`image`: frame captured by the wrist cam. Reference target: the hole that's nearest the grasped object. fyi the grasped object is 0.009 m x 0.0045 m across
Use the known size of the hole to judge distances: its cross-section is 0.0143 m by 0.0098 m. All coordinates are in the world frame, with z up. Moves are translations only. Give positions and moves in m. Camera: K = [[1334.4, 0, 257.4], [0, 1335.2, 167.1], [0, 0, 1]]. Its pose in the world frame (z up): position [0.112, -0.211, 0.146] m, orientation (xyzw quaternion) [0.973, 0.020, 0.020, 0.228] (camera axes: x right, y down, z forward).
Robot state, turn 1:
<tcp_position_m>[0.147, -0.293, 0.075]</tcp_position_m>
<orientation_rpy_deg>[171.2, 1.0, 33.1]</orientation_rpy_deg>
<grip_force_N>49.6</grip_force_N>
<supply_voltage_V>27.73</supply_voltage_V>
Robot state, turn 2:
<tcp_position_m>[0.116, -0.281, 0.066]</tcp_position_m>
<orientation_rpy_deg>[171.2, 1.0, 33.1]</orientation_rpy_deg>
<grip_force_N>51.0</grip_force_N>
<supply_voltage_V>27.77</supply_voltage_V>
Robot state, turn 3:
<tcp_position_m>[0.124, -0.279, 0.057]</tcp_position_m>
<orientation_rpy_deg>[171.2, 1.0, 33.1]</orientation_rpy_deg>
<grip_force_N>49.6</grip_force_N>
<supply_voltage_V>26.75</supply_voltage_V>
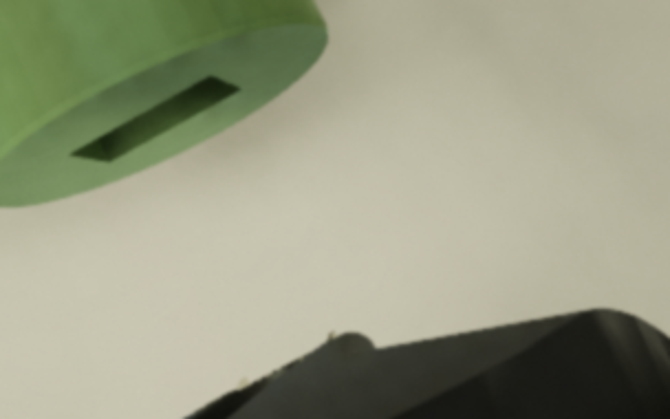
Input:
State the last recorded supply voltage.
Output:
26.75 V

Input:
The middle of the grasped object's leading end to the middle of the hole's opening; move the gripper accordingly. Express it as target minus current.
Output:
[-0.011, 0.014, -0.016]

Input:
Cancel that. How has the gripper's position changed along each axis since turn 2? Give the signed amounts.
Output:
[0.008, 0.002, -0.009]

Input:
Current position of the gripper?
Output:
[0.124, -0.279, 0.057]
